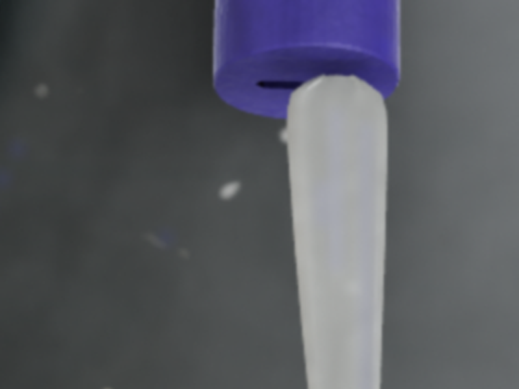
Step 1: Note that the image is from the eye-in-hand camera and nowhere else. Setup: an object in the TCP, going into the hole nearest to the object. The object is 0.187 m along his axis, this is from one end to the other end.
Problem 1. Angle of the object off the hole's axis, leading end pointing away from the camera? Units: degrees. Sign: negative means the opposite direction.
1.4
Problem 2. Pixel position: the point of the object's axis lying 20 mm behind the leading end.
(338, 196)
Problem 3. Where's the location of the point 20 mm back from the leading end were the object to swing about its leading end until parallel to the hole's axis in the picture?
(335, 197)
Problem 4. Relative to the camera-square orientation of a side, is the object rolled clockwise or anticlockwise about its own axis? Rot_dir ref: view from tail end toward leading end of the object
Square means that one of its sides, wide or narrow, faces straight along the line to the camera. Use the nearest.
clockwise
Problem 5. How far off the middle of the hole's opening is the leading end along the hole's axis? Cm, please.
0.29 cm
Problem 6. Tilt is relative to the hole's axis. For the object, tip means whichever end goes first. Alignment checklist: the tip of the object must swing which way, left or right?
right
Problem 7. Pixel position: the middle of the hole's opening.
(305, 85)
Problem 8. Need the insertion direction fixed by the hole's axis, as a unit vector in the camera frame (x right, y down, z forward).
[0.03, -0.99, 0.16]
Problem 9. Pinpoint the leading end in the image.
(336, 76)
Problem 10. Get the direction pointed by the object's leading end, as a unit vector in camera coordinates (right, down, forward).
[0.01, -0.98, 0.19]
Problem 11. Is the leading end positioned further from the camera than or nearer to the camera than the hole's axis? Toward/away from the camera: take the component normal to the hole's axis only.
nearer
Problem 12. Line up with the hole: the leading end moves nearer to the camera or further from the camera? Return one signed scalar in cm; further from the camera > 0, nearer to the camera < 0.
1.00
